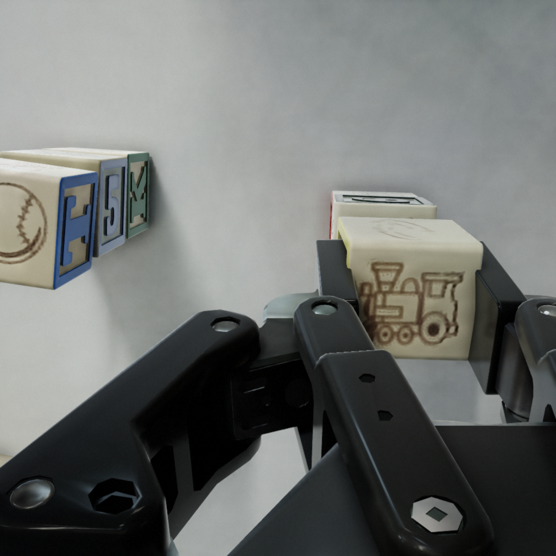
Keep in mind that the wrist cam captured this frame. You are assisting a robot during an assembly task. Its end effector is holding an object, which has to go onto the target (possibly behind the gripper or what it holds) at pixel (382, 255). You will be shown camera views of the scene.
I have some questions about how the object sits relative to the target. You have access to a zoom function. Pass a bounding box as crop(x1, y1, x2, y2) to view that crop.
crop(300, 160, 530, 390)
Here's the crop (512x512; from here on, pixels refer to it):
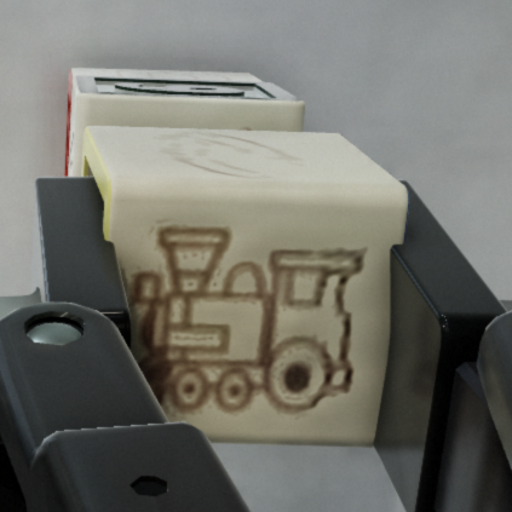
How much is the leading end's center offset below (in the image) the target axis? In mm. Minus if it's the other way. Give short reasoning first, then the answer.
Leading end at [201, 242], target at [184, 211]
Gap along the axis ≈ 20.2 mm
Pushed straight on, it lands at [186, 213]
Its miss has a component of 1.8 px toward the bottom of the picture
Scale that way ≈ 7.43 px/mm
Offset = 1.8 / 7.43 = 0.2 mm
Answer: 0.2
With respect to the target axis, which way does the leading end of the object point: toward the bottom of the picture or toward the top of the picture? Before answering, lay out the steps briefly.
Leading end at [201, 242]
20 mm back along its center line: [232, 293]
If it were straight, that would be at [221, 279]
The difference has a component of 14.7 px toward the bottom of the picture
At about 9.16 px/mm, that's 14.7 / 9.16 = 1.6 mm
Its rear end leans asin(1.6 / 20) = 5° that way, so its leading end points toward the top of the picture
Answer: up
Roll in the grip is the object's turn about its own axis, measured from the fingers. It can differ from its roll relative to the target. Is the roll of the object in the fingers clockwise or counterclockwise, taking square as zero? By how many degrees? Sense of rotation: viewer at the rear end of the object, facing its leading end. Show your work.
Across its leading end, its midline runs from [76, 239] to [326, 246]
Square in the fingers, that would run from [76, 242] to [327, 243]
So it's rolled about 2° clockwise
Answer: 2 deg clockwise
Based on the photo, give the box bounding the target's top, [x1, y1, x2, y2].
[65, 91, 307, 329]
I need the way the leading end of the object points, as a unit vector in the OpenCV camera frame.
[0.00, -0.28, 0.96]
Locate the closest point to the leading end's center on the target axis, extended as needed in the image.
[199, 240]
